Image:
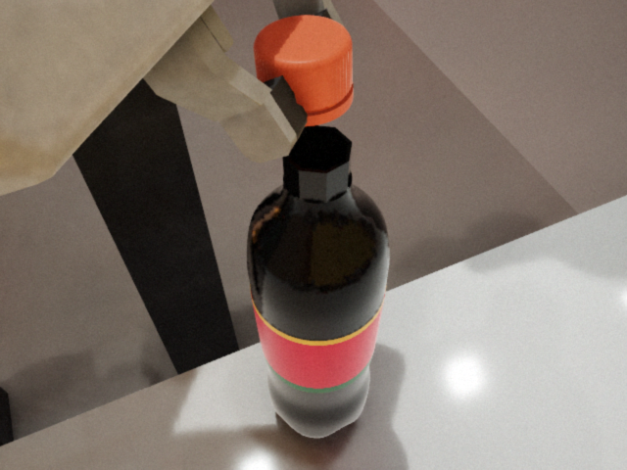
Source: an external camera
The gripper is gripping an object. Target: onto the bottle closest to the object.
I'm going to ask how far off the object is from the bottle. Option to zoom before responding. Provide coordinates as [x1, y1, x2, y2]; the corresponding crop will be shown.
[200, 0, 440, 240]
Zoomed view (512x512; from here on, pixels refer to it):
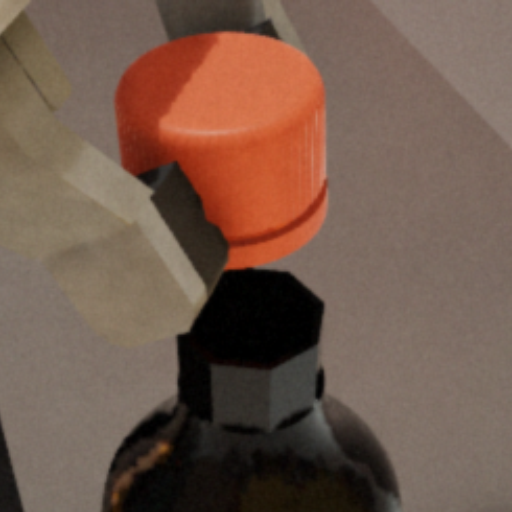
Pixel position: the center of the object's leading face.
[226, 209]
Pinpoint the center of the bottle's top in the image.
[250, 316]
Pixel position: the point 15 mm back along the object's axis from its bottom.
[220, 121]
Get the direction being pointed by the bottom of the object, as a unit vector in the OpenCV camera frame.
[0.04, 0.65, 0.76]
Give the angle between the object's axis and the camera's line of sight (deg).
54.4
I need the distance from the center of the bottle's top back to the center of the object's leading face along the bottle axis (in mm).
20.8
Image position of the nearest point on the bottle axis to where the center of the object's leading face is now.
[249, 215]
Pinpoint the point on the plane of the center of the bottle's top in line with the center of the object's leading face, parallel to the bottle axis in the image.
[229, 310]
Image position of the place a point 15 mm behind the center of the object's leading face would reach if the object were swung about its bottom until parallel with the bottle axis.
[224, 124]
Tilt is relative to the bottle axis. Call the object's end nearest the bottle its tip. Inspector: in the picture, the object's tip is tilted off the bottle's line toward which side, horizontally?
Right
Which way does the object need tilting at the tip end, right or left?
Left
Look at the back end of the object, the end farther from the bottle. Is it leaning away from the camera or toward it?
Away
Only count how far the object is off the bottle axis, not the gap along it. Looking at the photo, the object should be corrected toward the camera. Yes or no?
Yes
